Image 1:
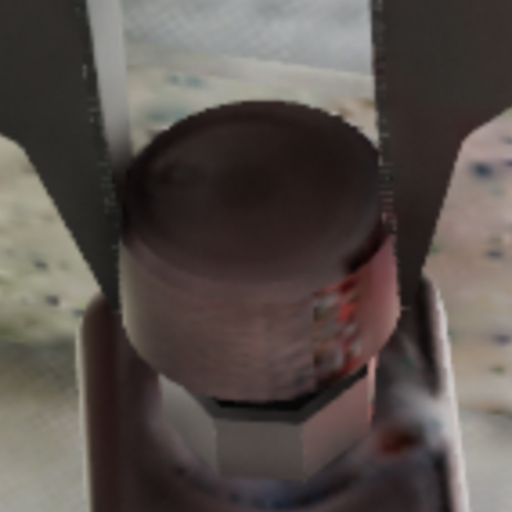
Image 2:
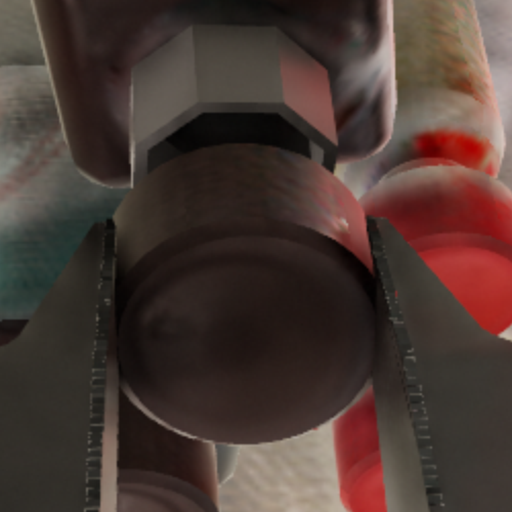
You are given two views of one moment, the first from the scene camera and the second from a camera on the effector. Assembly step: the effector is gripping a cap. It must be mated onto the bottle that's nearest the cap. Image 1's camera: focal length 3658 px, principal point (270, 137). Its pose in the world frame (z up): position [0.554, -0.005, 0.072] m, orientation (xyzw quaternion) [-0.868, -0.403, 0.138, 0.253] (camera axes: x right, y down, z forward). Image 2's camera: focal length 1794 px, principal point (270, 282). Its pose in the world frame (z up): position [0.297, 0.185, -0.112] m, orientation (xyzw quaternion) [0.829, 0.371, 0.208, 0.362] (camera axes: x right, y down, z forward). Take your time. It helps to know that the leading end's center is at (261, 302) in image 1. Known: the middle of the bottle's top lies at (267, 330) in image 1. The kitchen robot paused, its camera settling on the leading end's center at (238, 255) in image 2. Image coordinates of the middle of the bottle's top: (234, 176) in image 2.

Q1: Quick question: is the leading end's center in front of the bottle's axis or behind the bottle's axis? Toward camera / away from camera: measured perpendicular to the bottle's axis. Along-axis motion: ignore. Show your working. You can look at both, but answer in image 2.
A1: Image 2: leading end at (238, 255), bottle at (234, 176)
Image 1: leading end at (261, 302), bottle at (267, 330)
Let g be the gap along the axis, d the offset away from image 2's camera, and s the offset to the right in image 2
s ≈ -0.3 mm
In image 2 it looks 8.0 mm out along the axis: 0.72 g + 0.7 d = 8.0
In image 1 it looks 2.7 mm out along the axis: 0.51 g - 0.86 d - 0.02 s = 2.7
Solving: g = 9.0 mm, d = 2.2 mm
=> Behind
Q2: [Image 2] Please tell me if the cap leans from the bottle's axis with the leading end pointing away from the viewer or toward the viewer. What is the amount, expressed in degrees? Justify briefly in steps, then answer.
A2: If it were straight, the cap would be seen about 48° from end-on
It's seen about 35° from end-on
Its tail end leans 48 - 35 = 13° toward the viewer, so its leading end points away from the viewer
=> Away, 13 degrees
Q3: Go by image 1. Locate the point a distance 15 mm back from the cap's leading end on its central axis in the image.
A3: (253, 191)
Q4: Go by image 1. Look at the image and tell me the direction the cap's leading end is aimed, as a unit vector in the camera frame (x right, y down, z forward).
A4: [0.05, 0.73, 0.68]
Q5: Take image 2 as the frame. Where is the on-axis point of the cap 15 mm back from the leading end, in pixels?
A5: (245, 344)
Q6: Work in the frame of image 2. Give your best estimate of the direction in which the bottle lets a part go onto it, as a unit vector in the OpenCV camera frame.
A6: [-0.08, -0.76, 0.65]
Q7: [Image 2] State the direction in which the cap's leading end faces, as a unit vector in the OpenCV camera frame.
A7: [-0.06, -0.58, 0.81]
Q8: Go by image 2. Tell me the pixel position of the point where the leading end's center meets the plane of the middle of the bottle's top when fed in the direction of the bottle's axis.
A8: (233, 191)
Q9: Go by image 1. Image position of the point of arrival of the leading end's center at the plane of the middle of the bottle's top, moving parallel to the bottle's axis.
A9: (265, 349)
